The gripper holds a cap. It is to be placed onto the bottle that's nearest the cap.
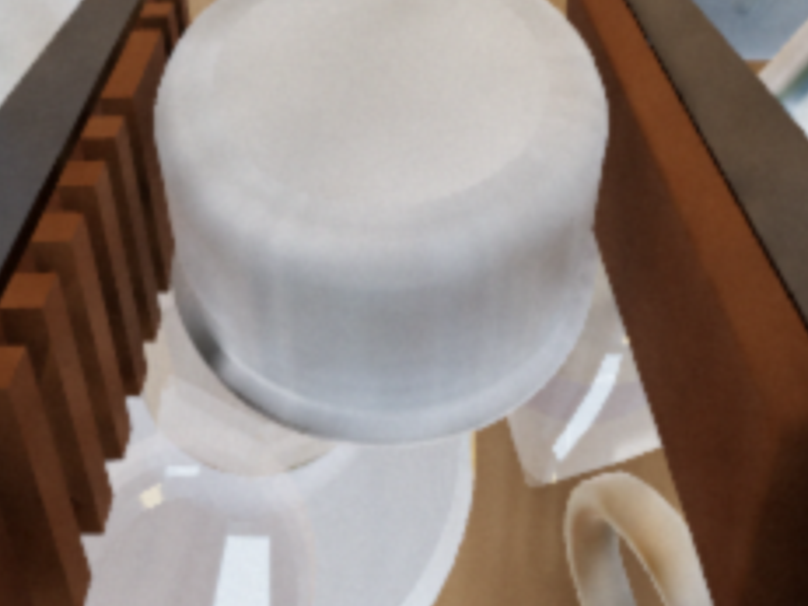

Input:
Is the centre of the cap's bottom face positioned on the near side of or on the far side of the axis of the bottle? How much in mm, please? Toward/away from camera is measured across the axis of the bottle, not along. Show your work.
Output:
Lower end at [381, 235], bottle at [274, 291]
Gap along the axis ≈ 18.0 mm
Pushed straight on, it lands at [338, 325]
Its miss has a component of 5.9 px to the near side
Scale that way ≈ 11.18 px/mm
Offset = 5.9 / 11.18 = 0.5 mm
So: near side, 0.5 mm
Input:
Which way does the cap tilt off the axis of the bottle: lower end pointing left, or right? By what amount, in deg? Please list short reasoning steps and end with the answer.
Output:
Lower end at [381, 235]
10 mm back along its center line: [380, 143]
If it were straight, that would be at [413, 168]
The difference has a component of 39.5 px left
At about 15.33 px/mm, that's 39.5 / 15.33 = 2.6 mm
Its back end leans asin(2.6 / 10) = 15° that way, so its lower end points right
So: right, 15 degrees
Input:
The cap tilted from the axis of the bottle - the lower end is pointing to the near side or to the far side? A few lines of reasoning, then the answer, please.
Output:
If it were straight, the cap would be seen about 28° from end-on
It's seen about 35° from end-on
Its back end leans 35 - 28 = 7° to the far side, so its lower end points to the near side
So: near side
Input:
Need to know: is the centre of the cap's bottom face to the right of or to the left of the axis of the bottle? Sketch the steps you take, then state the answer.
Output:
Lower end at [381, 235], bottle at [274, 291]
Gap along the axis ≈ 18.0 mm
Pushed straight on, it lands at [338, 325]
Its miss has a component of 71.6 px right
Scale that way ≈ 11.31 px/mm
Offset = 71.6 / 11.31 = 6.3 mm
So: right
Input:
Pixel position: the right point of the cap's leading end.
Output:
[592, 288]
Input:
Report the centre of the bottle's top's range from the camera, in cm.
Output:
8.3 cm
